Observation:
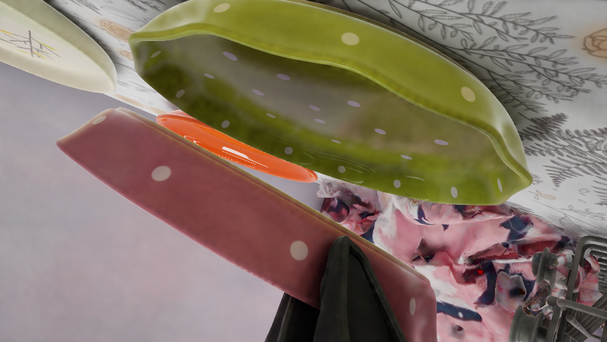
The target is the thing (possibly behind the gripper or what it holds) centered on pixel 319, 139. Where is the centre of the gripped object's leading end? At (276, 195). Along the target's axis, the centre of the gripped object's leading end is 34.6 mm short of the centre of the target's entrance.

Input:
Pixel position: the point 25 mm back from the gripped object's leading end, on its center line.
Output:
(252, 238)
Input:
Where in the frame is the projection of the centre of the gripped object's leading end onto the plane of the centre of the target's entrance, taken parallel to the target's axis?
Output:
(298, 133)
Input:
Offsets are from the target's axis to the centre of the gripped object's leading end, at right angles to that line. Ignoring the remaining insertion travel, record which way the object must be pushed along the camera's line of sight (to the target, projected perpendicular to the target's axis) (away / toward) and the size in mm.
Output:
Toward, 4 mm
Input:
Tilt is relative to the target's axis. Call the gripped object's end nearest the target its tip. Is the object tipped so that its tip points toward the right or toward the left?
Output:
Its tip points toward the right.
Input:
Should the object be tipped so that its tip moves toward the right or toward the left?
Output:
Its tip should move toward the left.
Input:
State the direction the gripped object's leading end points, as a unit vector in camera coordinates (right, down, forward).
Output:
[0.48, -0.87, 0.11]
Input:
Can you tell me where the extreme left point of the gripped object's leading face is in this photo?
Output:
(131, 114)
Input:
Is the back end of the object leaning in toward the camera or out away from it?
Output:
away
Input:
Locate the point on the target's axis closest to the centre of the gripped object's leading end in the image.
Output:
(297, 202)
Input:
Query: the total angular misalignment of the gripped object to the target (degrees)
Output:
10°
